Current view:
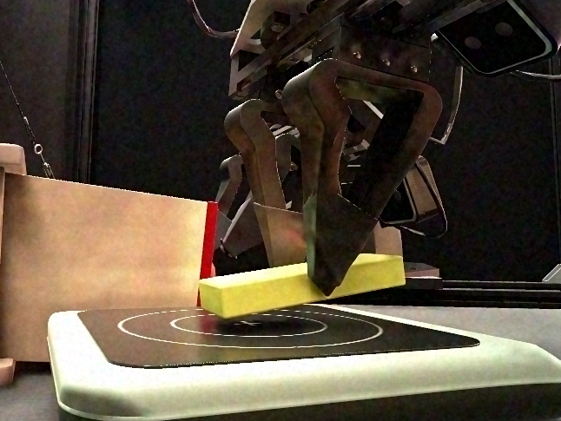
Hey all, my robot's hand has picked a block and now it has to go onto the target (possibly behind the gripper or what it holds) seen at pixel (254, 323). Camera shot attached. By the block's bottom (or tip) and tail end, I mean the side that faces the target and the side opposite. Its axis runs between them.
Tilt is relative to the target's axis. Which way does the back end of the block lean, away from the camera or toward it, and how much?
Toward the camera, 5 degrees.
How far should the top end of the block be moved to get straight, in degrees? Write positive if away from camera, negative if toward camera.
+5°
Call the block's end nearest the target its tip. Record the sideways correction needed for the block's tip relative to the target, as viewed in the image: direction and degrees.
Left, 7°
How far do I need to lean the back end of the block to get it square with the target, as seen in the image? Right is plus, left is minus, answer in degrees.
7°
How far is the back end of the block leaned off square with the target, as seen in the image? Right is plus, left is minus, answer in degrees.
-7°
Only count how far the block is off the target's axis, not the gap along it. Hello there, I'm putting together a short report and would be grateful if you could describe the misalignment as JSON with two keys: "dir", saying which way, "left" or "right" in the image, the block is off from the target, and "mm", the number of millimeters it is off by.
{"dir": "right", "mm": 19.8}
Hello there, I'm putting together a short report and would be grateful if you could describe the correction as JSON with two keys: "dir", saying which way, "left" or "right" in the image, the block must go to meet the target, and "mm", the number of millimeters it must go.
{"dir": "left", "mm": 19.8}
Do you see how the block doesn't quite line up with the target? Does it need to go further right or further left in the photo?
It needs to go further left.
